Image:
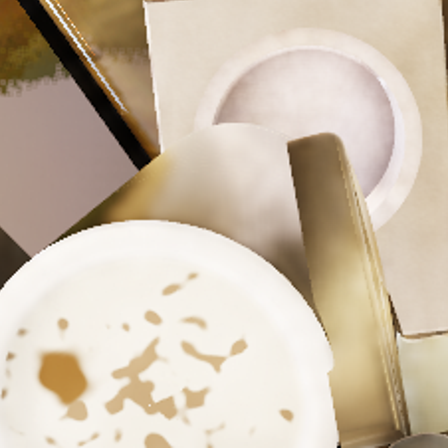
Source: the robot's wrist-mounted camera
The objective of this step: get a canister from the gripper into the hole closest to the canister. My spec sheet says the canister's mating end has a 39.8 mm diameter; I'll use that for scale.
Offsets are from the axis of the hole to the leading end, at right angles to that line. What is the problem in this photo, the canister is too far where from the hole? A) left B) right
A

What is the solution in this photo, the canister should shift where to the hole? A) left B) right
B

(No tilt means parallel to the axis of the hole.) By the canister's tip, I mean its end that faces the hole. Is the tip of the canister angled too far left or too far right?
Too far right

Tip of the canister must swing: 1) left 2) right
1

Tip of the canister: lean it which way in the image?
Left

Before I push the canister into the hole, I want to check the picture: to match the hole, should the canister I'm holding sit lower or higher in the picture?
higher

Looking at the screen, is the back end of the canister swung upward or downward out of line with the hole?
upward

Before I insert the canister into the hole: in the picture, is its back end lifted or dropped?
Lifted

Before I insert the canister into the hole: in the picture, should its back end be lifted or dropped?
Dropped
